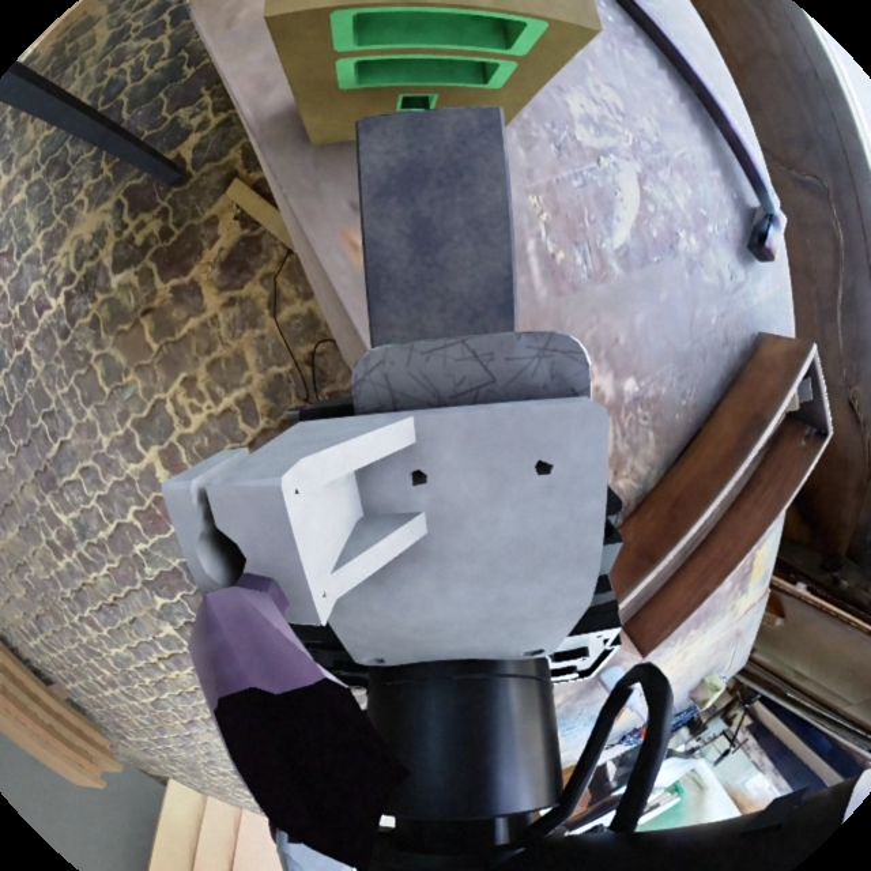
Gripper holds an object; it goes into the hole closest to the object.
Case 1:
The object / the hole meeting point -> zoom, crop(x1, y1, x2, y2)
crop(220, 40, 700, 520)
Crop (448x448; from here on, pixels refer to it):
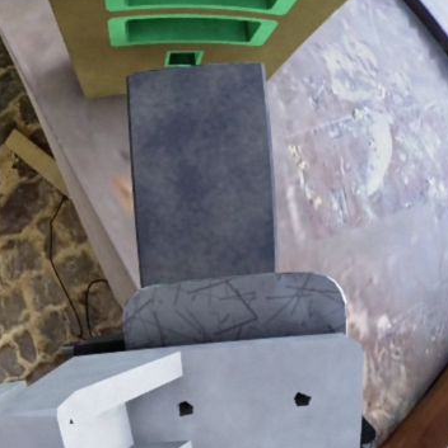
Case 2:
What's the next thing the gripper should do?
Turn the object 14 degrees clockwise, as seen from its back end. Then push it straight in.
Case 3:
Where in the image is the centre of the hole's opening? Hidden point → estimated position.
(192, 29)
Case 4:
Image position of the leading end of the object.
(195, 72)
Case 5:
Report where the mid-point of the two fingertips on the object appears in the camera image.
(216, 392)
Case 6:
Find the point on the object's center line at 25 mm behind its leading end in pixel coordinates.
(199, 121)
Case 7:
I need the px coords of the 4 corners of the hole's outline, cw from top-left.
(124, 19), (262, 22), (249, 42), (125, 42)
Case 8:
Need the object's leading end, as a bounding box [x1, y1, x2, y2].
[125, 60, 264, 88]
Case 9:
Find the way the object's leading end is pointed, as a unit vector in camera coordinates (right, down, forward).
[-0.06, -0.93, -0.36]
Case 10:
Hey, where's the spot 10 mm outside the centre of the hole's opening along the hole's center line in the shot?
(193, 45)
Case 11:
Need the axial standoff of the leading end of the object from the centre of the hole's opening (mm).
25
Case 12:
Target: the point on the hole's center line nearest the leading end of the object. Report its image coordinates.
(196, 72)
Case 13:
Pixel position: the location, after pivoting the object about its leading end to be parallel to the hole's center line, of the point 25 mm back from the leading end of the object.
(200, 121)
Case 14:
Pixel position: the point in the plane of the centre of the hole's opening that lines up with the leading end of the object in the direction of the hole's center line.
(191, 29)
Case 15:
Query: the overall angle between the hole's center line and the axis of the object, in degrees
1
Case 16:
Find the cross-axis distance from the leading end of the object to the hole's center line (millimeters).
0
